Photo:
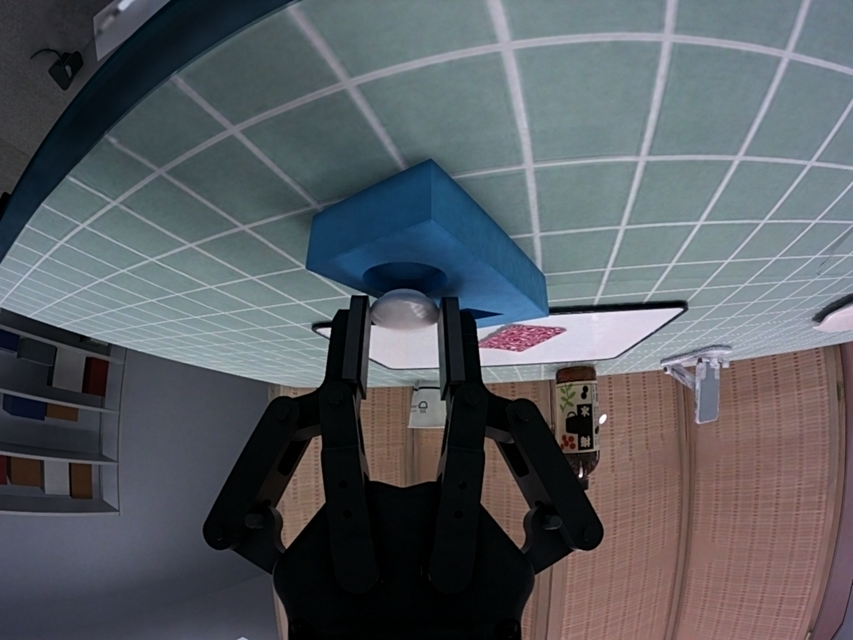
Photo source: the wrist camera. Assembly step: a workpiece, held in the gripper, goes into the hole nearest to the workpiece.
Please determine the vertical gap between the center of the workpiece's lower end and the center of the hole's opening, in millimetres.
2.4
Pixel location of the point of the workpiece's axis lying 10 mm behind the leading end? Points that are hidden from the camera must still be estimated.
(404, 321)
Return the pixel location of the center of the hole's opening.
(404, 280)
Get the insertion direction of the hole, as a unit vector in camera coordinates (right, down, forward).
[0.00, -0.96, 0.28]
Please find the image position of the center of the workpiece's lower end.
(404, 300)
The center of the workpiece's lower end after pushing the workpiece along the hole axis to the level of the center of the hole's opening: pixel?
(404, 294)
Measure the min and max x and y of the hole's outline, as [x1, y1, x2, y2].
[362, 261, 447, 294]
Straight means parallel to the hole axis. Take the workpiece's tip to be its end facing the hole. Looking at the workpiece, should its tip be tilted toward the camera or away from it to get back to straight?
toward
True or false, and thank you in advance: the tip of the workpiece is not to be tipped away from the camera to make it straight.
True
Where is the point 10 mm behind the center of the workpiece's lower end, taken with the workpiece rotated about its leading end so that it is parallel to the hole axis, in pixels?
(404, 322)
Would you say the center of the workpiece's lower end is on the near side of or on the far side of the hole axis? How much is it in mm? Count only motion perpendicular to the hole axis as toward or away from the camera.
16.6 mm to the far side
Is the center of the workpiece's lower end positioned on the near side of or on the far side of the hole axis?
far side
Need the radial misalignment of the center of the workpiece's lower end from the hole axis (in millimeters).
16.6
